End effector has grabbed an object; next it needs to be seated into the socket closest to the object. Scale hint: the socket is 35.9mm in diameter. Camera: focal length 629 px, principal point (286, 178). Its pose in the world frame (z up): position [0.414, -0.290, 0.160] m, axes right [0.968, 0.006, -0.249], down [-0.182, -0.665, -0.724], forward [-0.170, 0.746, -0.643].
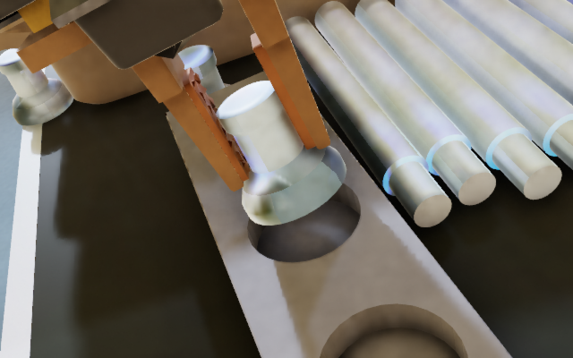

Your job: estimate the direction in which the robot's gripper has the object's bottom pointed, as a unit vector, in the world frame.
[0.21, -0.18, -0.96]
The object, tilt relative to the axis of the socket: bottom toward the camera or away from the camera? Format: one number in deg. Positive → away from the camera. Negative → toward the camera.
-13
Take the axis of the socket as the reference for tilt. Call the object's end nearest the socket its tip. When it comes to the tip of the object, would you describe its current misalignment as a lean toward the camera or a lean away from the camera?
Toward
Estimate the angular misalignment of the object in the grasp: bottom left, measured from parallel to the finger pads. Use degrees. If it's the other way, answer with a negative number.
0
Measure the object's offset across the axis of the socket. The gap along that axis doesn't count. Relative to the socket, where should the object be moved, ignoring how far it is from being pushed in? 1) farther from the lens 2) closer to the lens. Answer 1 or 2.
2
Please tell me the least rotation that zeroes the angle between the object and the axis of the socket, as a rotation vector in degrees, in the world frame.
[11, 12, 0]
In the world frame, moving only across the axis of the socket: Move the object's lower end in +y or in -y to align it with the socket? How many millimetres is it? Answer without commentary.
-y, 4.8 mm
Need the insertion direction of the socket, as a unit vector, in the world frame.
[0.00, 0.00, -1.00]
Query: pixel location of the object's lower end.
(296, 188)
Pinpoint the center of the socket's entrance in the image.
(303, 217)
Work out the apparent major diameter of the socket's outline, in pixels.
117 px
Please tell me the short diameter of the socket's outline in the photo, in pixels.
81 px
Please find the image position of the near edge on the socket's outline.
(316, 258)
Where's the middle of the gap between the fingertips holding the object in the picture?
(277, 155)
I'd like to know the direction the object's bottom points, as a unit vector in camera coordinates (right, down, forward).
[0.44, 0.78, 0.45]
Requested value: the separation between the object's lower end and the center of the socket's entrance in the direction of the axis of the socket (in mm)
7.7 mm
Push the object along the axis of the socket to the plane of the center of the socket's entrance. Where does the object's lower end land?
(302, 206)
